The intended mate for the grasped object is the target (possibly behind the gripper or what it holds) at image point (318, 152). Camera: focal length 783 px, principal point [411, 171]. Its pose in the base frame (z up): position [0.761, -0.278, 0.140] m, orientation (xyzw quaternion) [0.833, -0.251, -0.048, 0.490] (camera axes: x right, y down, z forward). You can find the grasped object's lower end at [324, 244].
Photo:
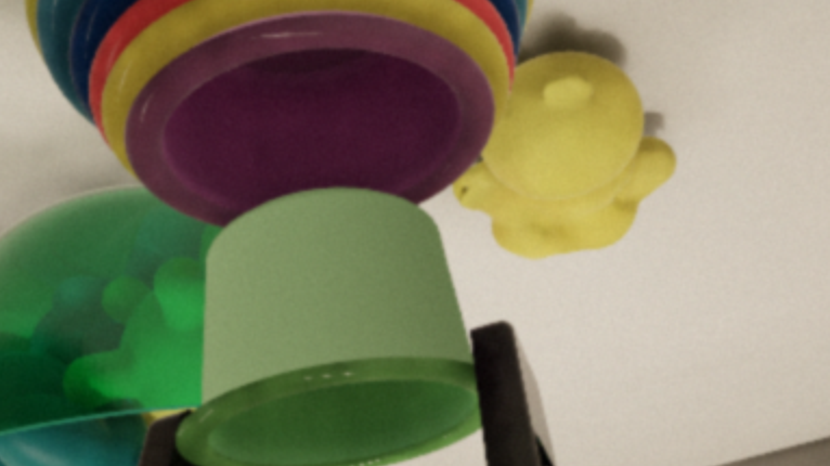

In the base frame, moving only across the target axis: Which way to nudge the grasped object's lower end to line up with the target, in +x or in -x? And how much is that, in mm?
+x, 16.0 mm
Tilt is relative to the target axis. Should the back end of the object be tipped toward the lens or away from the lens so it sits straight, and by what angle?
Away from the lens, 3°
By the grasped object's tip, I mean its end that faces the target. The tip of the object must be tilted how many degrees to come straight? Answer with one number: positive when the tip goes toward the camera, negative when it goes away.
+3°
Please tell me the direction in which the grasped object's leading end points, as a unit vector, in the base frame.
[-0.02, -0.05, -1.00]
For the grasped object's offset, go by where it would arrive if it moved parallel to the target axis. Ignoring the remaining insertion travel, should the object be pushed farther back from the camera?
No.
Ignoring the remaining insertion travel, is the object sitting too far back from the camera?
Yes.
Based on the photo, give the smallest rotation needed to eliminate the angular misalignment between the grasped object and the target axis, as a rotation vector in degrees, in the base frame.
[3, -1, 0]
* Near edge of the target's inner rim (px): [306, 51]
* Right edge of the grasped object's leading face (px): [432, 230]
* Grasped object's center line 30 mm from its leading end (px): [342, 395]
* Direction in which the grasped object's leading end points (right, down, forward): [-0.16, -0.81, 0.56]
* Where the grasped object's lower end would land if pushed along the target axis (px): [323, 237]
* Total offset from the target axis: 30.1 mm
